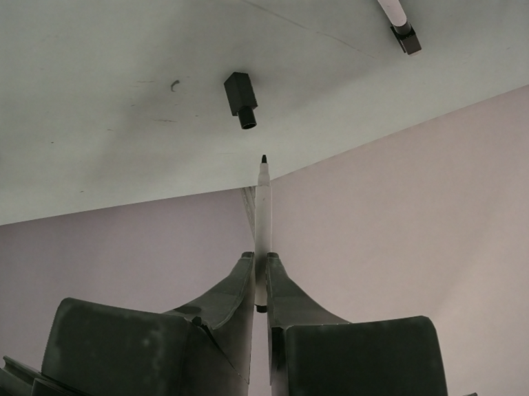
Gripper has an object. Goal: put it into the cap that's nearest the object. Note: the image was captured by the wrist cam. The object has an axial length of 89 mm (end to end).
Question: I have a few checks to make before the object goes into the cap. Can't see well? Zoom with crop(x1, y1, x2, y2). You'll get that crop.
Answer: crop(200, 100, 300, 200)
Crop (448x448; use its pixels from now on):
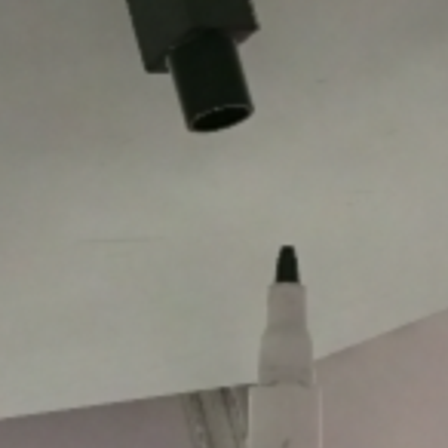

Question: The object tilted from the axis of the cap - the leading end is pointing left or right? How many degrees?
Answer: 16° right

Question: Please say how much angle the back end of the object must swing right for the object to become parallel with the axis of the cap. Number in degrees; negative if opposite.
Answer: 16

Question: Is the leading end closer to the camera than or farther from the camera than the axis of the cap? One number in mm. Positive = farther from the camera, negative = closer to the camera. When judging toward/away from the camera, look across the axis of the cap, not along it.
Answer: 2.3

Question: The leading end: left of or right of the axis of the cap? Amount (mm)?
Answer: 3.7 mm right
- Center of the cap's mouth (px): (220, 119)
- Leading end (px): (287, 245)
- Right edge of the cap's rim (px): (248, 111)
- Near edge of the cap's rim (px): (217, 109)
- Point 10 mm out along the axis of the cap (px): (241, 190)
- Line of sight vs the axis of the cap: 70°
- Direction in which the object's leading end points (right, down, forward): [0.01, -1.00, 0.08]
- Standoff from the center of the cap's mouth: 18.0 mm
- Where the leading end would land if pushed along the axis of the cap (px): (250, 116)
